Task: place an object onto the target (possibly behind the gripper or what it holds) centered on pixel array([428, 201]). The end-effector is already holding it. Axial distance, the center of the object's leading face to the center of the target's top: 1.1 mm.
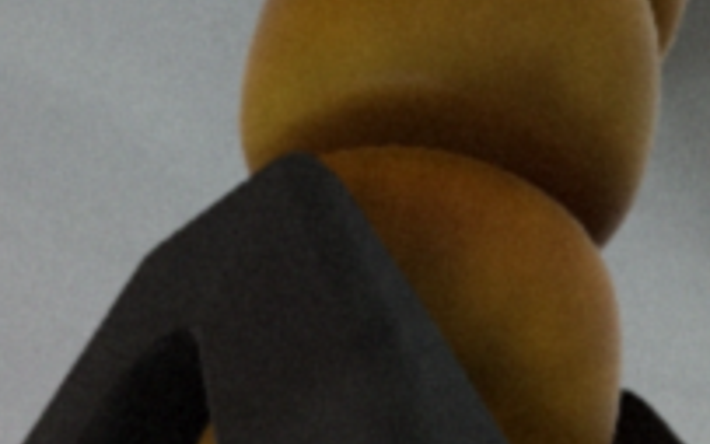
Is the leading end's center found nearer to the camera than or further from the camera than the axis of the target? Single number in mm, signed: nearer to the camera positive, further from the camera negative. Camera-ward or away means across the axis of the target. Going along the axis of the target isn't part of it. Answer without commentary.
-5.4
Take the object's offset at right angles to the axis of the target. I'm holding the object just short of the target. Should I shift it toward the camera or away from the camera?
I should shift it toward the camera.
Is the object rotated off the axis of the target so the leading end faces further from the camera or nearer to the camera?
further
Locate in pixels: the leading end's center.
(424, 261)
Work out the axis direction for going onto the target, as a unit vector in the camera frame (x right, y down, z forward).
[0.17, -0.84, 0.52]
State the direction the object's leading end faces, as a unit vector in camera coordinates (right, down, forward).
[0.18, -0.80, 0.57]
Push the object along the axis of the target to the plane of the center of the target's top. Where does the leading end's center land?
(427, 248)
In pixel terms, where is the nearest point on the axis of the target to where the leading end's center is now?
(426, 214)
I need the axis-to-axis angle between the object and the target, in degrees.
4
